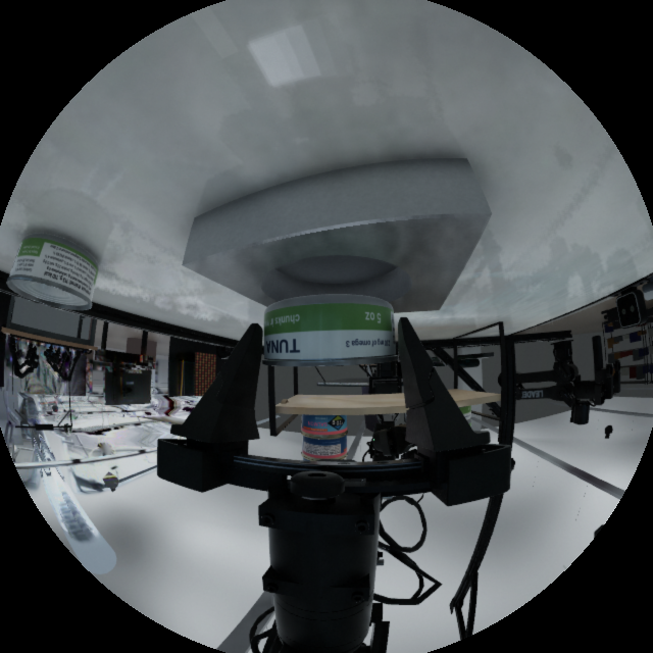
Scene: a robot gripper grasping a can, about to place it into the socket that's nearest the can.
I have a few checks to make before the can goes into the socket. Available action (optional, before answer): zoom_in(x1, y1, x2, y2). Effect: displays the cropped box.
zoom_in(180, 130, 500, 450)
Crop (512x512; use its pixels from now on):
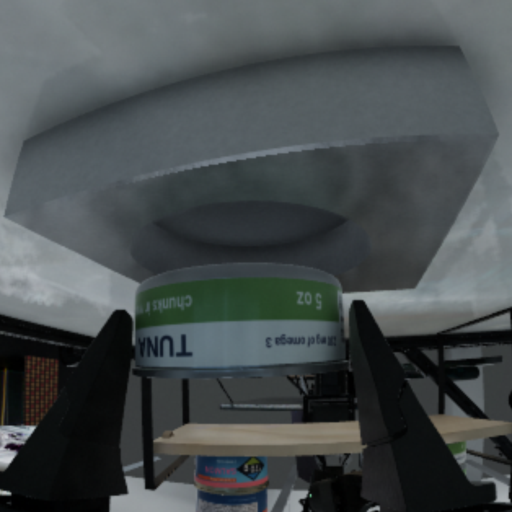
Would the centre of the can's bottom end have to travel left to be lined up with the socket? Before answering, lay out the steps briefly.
Leading end at (238, 285), socket at (250, 257)
Gap along the axis ≈ 4.6 mm
Pushed straight in, it lands at (238, 274)
Its miss has a component of 12.7 px left
Scale that way ≈ 2.6 px/mm
Offset = 12.7 / 2.6 = 4.9 mm
=> No
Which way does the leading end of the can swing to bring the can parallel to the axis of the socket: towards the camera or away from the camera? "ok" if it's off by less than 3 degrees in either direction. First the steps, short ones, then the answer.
If it were straight, the can would be seen about 75° from end-on
It's seen about 79° from end-on
Its back end leans 79 - 75 = 4° away from the camera, so its leading end points towards the camera
=> Away
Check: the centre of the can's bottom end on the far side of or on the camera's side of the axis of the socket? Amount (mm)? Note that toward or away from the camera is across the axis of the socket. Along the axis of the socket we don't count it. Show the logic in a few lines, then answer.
Leading end at (238, 285), socket at (250, 257)
Gap along the axis ≈ 4.6 mm
Pushed straight in, it lands at (238, 274)
Its miss has a component of 17.0 px away from the camera
Scale that way ≈ 0.81 px/mm
Offset = 17.0 / 0.81 = 21.0 mm
=> 21.0 mm to the far side
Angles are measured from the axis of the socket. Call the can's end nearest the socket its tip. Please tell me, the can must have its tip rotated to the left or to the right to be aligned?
To the right.
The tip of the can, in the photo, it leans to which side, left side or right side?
left
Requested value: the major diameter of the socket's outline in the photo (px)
242
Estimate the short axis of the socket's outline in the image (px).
87
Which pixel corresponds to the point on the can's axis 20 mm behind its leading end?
(239, 334)
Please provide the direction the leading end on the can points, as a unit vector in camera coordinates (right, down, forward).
[-0.03, -0.99, 0.11]
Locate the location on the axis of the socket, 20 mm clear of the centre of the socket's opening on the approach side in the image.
(251, 312)
